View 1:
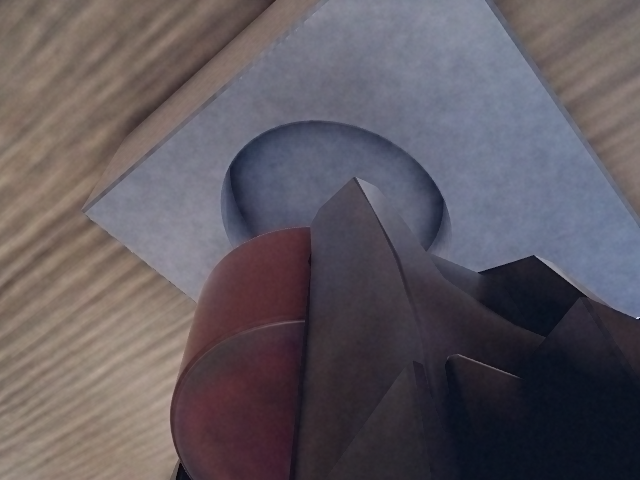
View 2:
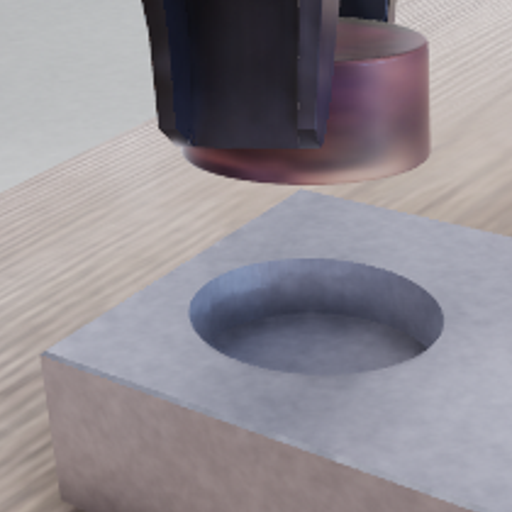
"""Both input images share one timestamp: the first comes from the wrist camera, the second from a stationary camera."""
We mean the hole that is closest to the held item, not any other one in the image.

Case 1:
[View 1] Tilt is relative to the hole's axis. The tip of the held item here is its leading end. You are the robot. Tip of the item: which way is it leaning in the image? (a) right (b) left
b
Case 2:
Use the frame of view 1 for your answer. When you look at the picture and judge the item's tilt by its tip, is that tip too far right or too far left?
The tip is too far left.
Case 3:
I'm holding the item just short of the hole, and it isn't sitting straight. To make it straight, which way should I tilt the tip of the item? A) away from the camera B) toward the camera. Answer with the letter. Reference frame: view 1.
B
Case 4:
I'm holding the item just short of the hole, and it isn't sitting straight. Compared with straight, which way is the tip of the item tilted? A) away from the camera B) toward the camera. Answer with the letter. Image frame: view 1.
A
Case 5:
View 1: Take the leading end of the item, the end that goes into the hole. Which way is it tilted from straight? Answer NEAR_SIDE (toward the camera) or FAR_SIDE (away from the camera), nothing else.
FAR_SIDE
